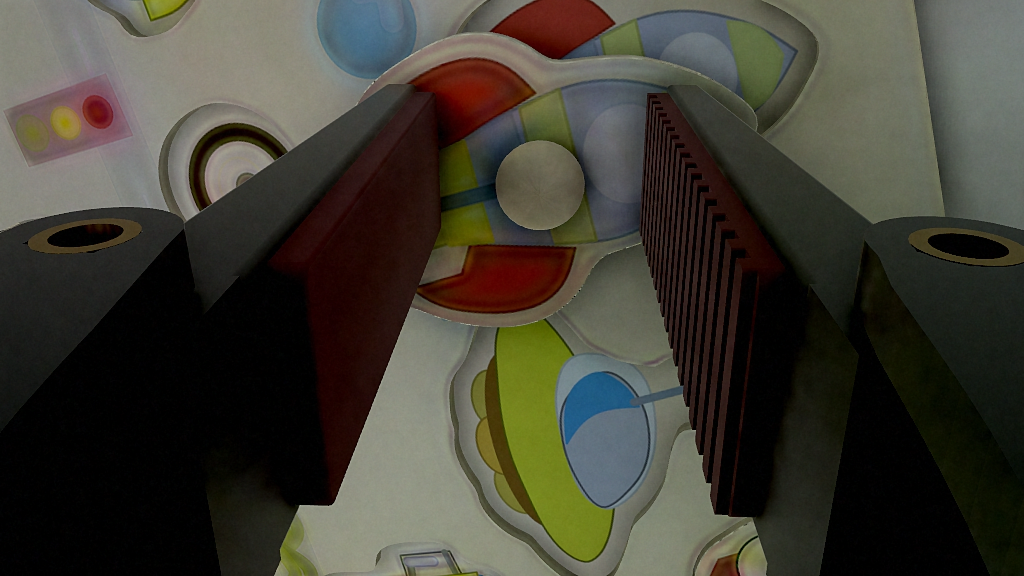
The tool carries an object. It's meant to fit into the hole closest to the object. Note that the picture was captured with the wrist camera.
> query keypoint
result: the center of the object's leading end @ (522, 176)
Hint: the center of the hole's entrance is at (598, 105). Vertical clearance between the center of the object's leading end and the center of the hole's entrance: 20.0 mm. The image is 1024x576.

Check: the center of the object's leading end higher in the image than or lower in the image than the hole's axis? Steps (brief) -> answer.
Leading end at (522, 176), hole at (598, 105)
Gap along the axis ≈ 20.0 mm
Pushed straight in, it lands at (547, 152)
Its miss has a component of 48.8 px down in the image
Scale that way ≈ 5.62 px/mm
Offset = 48.8 / 5.62 = 8.7 mm
Answer: lower
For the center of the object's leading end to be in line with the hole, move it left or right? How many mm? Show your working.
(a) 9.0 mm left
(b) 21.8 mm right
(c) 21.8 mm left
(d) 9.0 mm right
Leading end at (522, 176), hole at (598, 105)
Gap along the axis ≈ 20.0 mm
Pushed straight in, it lands at (547, 152)
Its miss has a component of 49.7 px left
Scale that way ≈ 5.54 px/mm
Offset = 49.7 / 5.54 = 9.0 mm
Answer: d
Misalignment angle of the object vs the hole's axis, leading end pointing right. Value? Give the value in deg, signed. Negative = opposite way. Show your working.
Leading end at (522, 176)
10 mm back along its center line: (519, 191)
If it were straight, that would be at (507, 191)
The difference has a component of 12.4 px right
At about 6.55 px/mm, that's 12.4 / 6.55 = 1.9 mm
Its tail end leans asin(1.9 / 10) = 11° that way, so its leading end points left
Answer: -11
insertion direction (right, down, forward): [0.24, -0.34, 0.91]
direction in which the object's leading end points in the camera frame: [0.05, -0.35, 0.94]
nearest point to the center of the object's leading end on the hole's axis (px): (579, 123)
